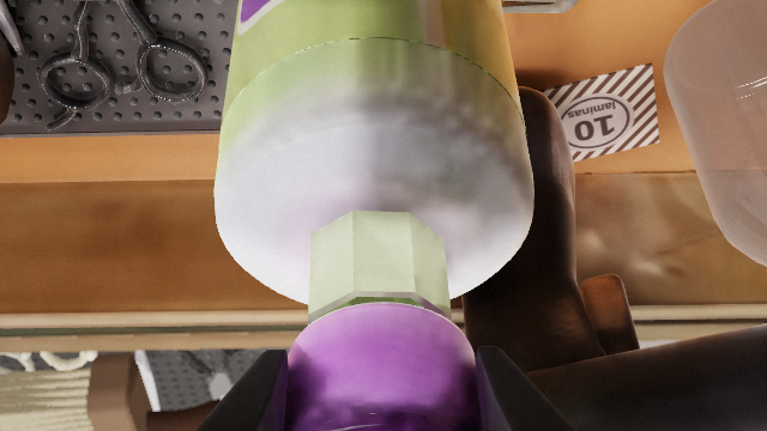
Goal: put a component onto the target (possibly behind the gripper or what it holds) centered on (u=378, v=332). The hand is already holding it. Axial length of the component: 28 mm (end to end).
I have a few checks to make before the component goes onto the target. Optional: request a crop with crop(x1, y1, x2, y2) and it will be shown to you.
crop(200, 101, 530, 431)
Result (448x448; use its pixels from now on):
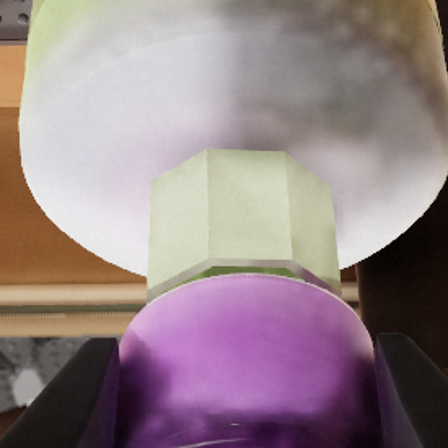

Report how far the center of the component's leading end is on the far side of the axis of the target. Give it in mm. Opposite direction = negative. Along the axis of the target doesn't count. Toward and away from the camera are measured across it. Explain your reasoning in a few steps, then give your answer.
Leading end at [245, 353], target at [241, 314]
Gap along the axis ≈ 4.0 mm
Pushed straight on, it lands at [244, 321]
Its miss has a component of 7.6 px farther from the camera
Scale that way ≈ 4.9 px/mm
Offset = 7.6 / 4.9 = 1.6 mm
So: +1.6

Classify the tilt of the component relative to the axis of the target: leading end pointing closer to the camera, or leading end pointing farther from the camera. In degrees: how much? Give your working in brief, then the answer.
Leading end at [245, 353]
10 mm back along its center line: [247, 431]
If it were straight, that would be at [247, 437]
The difference has a component of 5.6 px closer to the camera
At about 4.51 px/mm, that's 5.6 / 4.51 = 1.2 mm
Its rear end leans asin(1.2 / 10) = 7° that way, so its leading end points farther from the camera
So: 7 degrees farther
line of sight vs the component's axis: 52 degrees
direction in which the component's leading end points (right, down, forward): [-0.03, -0.68, 0.74]
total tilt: 7 degrees
